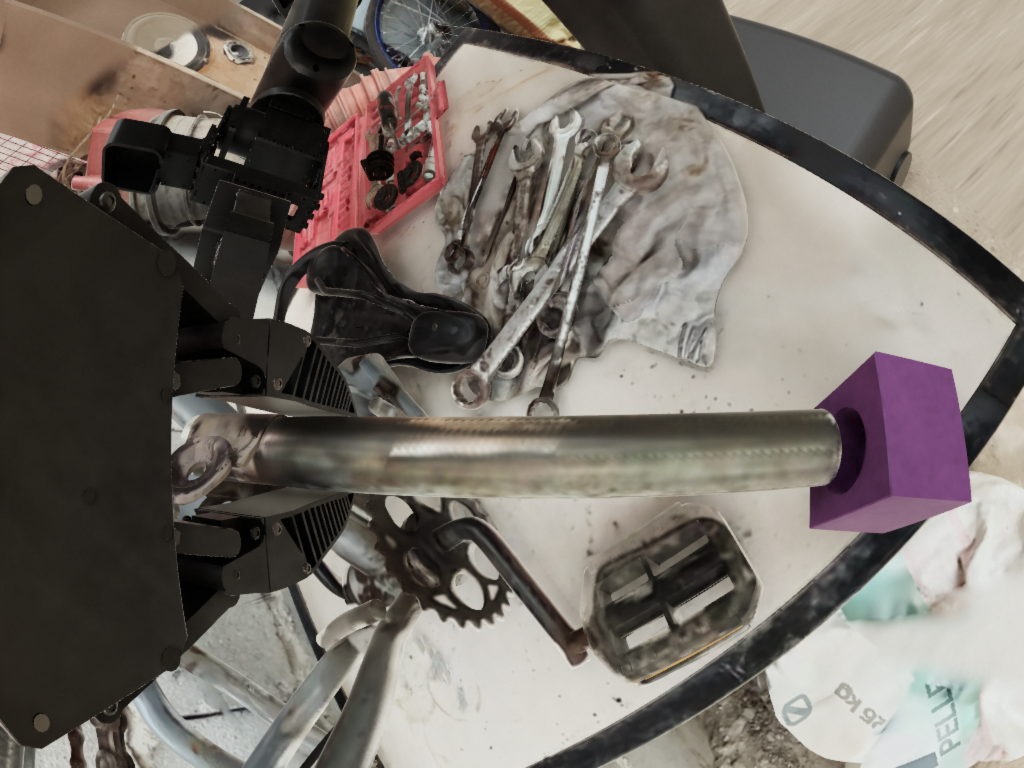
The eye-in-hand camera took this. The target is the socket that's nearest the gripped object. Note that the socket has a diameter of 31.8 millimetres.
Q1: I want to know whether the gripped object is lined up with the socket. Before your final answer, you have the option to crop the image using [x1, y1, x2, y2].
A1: [544, 230, 1024, 710]
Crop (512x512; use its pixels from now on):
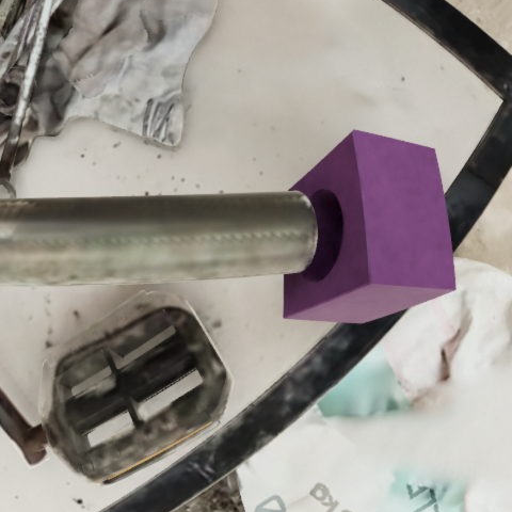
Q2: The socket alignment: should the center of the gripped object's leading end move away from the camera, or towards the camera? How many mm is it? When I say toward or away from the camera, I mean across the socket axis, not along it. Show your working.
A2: Leading end at [297, 231], socket at [317, 235]
Gap along the axis ≈ 7.8 mm
Pushed straight in, it lands at [315, 234]
Its miss has a component of 2.4 px away from the camera
Scale that way ≈ 1.43 px/mm
Offset = 2.4 / 1.43 = 1.7 mm
So: towards, 1.7 mm
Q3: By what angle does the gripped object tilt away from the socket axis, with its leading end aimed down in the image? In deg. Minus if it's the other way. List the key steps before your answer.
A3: Leading end at [297, 231]
50 mm back along its center line: [161, 239]
If it were straight, that would be at [162, 213]
The difference has a component of 25.8 px down in the image
At about 3.18 px/mm, that's 25.8 / 3.18 = 8.1 mm
Its rear end leans asin(8.1 / 50) = 9° that way, so its leading end points up in the image
So: -9
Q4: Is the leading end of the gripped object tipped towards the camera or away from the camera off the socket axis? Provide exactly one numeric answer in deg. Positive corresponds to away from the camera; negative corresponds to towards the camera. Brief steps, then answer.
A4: Leading end at [297, 231]
50 mm back along its center line: [161, 239]
If it were straight, that would be at [162, 213]
The difference has a component of 1.0 px towards the camera
At about 0.76 px/mm, that's 1.0 / 0.76 = 1.3 mm
Its rear end leans asin(1.3 / 50) = 1° that way, so its leading end points away from the camera
So: 1
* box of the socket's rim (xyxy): [295, 188, 343, 282]
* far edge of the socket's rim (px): [296, 232]
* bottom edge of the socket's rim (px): [310, 282]
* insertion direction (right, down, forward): [0.98, 0.14, -0.15]
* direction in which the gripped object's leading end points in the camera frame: [0.99, -0.02, -0.12]
